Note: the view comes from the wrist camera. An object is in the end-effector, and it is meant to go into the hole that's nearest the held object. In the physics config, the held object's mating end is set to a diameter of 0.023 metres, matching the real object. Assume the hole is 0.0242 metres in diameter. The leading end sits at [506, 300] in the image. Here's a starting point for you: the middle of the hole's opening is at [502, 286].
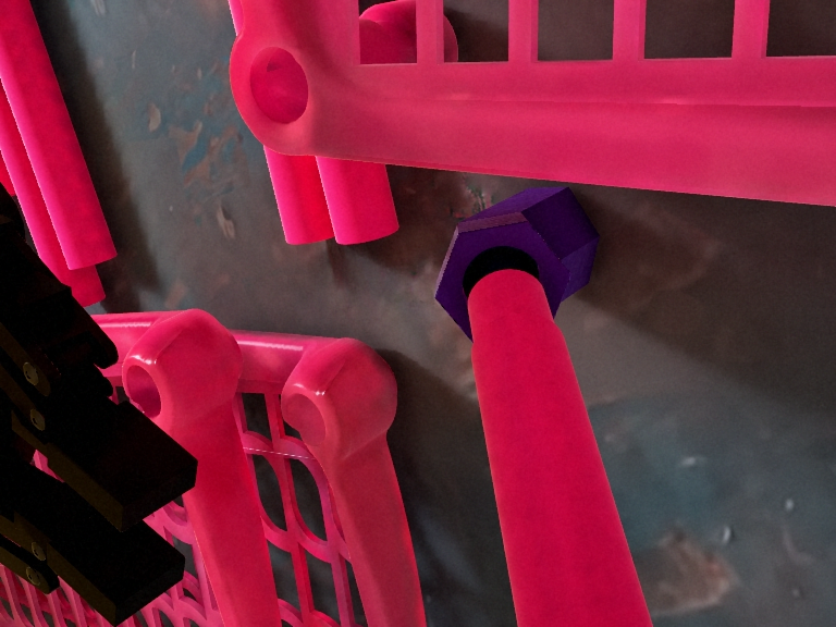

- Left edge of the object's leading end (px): [467, 302]
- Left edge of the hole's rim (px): [462, 286]
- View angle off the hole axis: 10°
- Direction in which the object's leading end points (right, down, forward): [-0.06, -0.58, 0.82]
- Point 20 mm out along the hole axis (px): [506, 297]
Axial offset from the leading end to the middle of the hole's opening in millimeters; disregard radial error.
Can't tell exactly when looking along the axis: probably 0 to 16 mm. A look from the side would help.
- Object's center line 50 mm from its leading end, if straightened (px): [517, 336]
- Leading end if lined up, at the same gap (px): [504, 290]
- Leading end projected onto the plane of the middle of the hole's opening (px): [504, 296]
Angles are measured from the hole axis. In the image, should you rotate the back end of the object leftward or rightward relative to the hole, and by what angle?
Leftward, 5°
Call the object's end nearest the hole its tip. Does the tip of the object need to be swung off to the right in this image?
Yes.
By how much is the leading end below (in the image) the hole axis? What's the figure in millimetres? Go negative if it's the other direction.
3.0
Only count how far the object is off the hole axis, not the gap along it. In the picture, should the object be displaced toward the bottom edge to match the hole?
No
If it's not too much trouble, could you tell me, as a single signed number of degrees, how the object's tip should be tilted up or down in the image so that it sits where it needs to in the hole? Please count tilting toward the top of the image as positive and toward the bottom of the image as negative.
-25°
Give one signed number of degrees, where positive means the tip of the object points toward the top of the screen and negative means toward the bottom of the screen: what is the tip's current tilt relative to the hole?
25
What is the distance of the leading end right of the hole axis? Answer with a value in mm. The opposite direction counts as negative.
0.6
